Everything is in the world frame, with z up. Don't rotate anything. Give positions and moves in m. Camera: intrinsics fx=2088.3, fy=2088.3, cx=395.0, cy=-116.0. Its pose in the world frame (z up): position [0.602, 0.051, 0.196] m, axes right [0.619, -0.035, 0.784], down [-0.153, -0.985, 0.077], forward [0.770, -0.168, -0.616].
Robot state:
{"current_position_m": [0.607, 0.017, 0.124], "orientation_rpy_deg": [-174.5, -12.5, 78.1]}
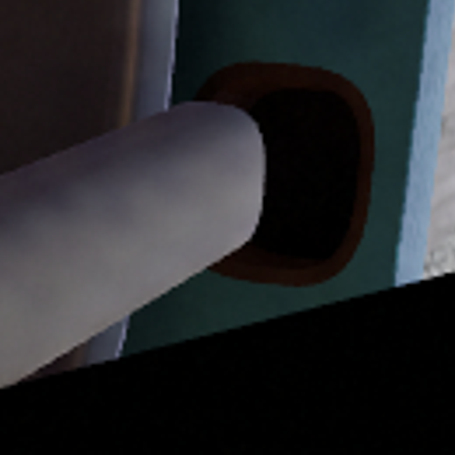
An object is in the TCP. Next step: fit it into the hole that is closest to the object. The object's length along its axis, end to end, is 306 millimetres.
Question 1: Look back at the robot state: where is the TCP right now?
[0.607, 0.017, 0.124]

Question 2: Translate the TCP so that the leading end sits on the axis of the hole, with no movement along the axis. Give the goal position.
[0.607, 0.017, 0.124]
